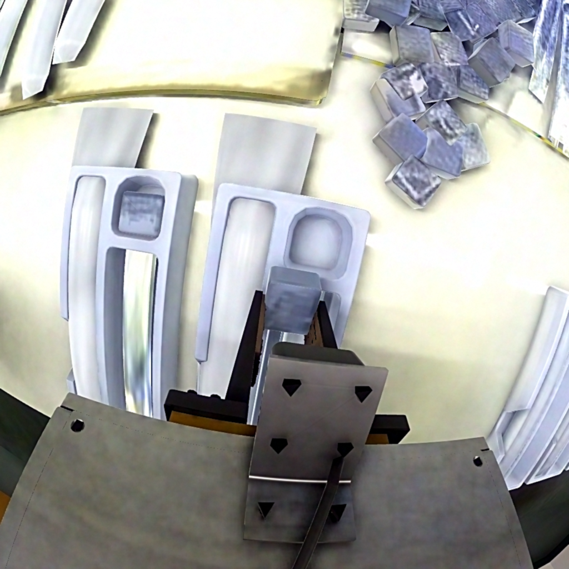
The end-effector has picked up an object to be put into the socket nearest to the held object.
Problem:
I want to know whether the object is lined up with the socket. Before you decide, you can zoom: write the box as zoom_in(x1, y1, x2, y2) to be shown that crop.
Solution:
zoom_in(180, 140, 470, 430)
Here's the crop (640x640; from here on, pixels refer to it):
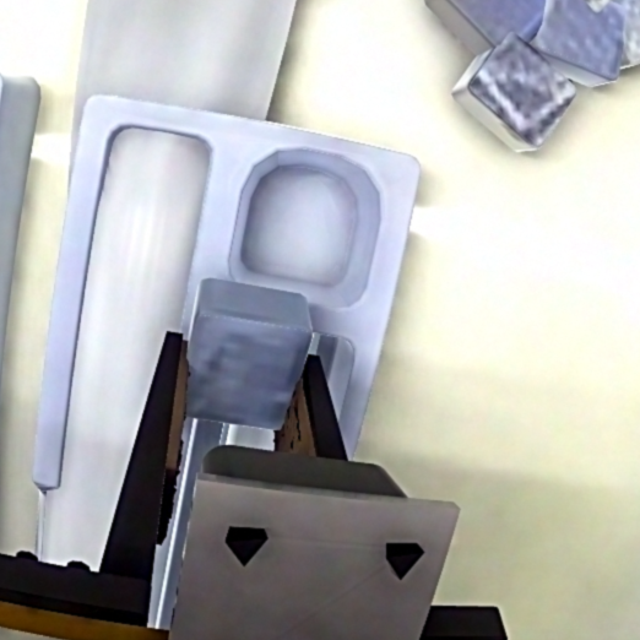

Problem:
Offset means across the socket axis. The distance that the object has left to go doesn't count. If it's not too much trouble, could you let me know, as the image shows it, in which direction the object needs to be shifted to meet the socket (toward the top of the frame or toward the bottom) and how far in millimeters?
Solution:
Toward the top of the frame, 25.8 mm

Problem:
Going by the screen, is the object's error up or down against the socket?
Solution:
The error is down on the screen.

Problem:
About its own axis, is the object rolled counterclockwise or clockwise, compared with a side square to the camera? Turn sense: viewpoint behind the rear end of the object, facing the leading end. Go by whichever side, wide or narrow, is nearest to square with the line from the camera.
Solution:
clockwise

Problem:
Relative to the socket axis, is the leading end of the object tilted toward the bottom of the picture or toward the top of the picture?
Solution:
up
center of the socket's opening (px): [307, 233]
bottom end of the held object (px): [242, 336]
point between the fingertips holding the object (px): [234, 387]
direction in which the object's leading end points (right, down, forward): [0.01, -0.53, 0.85]
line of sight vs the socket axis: 7°

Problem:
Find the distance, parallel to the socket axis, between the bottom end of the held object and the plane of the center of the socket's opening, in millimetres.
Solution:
Unclear from nearly end-on: about 0 to 12 mm. A side view would help.
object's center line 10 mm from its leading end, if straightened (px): [242, 345]
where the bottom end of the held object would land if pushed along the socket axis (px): [242, 329]
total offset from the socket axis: 30.9 mm
